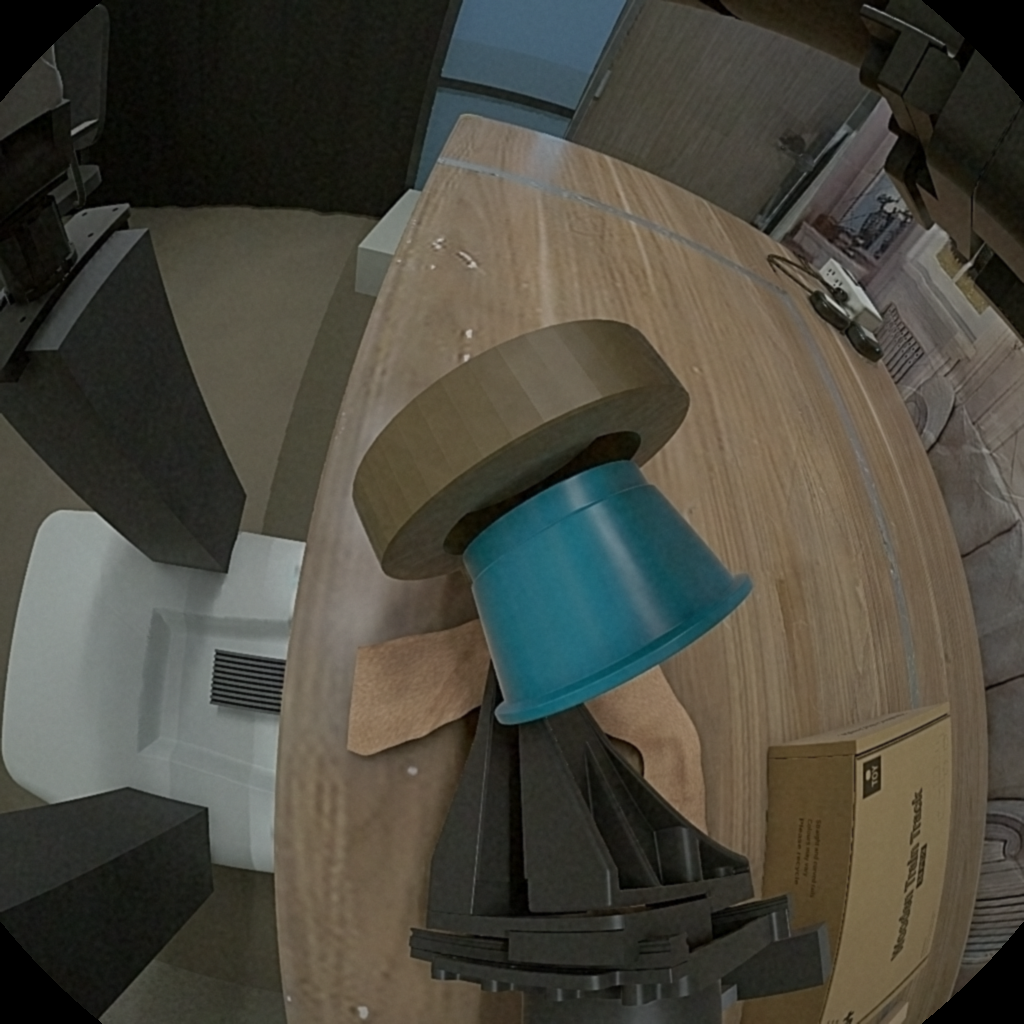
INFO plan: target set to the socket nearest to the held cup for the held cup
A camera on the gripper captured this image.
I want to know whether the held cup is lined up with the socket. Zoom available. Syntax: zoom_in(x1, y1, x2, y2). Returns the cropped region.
zoom_in(310, 360, 720, 770)
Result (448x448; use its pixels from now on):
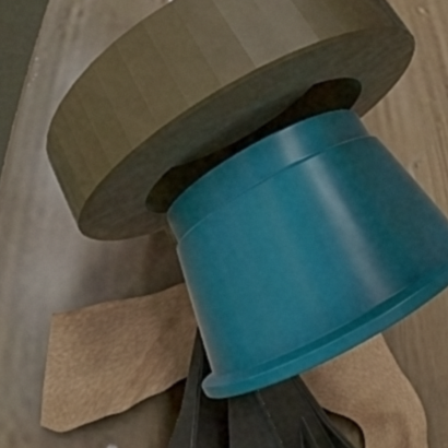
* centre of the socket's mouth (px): (257, 151)

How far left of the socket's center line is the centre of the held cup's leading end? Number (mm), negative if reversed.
0.8

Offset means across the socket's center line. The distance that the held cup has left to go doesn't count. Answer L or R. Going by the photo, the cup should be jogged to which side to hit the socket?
R
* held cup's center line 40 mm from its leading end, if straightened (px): (343, 309)
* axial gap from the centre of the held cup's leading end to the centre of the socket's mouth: 4.5 mm
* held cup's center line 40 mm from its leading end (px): (341, 311)
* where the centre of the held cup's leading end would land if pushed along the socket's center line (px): (255, 155)
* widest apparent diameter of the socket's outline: 248 px
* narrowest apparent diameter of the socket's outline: 61 px
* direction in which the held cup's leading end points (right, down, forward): [-0.45, -0.85, 0.26]

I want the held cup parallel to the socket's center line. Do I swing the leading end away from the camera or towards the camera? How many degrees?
towards, 1°

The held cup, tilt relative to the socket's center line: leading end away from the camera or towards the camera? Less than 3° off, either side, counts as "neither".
neither
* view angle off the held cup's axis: 78°

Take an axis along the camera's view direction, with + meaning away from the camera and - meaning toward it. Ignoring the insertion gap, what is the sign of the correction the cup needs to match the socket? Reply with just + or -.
-

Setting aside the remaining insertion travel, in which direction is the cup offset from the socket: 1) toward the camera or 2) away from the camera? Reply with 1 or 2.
2
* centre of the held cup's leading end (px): (264, 170)
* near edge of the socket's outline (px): (238, 118)
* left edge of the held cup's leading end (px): (171, 222)
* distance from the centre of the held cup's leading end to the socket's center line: 3.3 mm
